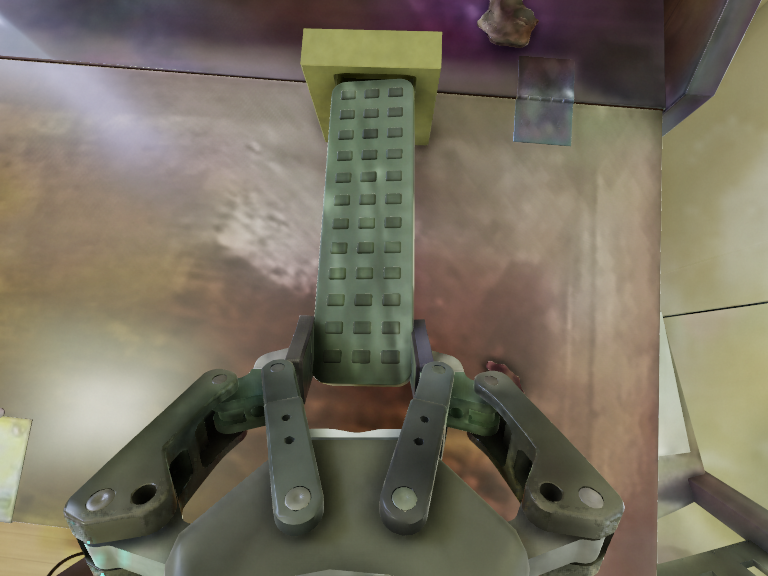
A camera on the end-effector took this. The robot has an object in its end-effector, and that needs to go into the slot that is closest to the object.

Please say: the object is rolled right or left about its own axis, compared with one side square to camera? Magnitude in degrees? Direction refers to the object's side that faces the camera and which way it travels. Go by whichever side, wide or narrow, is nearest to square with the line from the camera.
9° left
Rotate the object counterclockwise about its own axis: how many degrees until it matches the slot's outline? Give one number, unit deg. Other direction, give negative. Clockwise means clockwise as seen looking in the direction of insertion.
-5
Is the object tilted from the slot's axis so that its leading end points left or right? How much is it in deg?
1° left
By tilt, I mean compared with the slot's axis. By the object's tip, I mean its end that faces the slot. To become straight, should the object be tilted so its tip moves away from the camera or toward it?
It should be tilted so its tip moves toward the camera.
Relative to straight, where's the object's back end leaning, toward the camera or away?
It's leaning toward the camera.
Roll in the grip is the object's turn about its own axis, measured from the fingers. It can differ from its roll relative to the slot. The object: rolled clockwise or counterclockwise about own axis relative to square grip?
Counterclockwise
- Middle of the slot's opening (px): (375, 86)
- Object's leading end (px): (374, 91)
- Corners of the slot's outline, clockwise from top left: (332, 72), (417, 74), (414, 98), (337, 96)
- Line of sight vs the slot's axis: 54°
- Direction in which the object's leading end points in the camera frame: [0.02, -0.96, 0.29]
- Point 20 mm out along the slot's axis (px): (373, 117)
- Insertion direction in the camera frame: [0.05, -0.99, 0.17]
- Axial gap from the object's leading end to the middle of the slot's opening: 3 mm
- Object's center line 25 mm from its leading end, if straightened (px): (372, 131)
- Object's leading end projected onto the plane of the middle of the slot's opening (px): (374, 86)
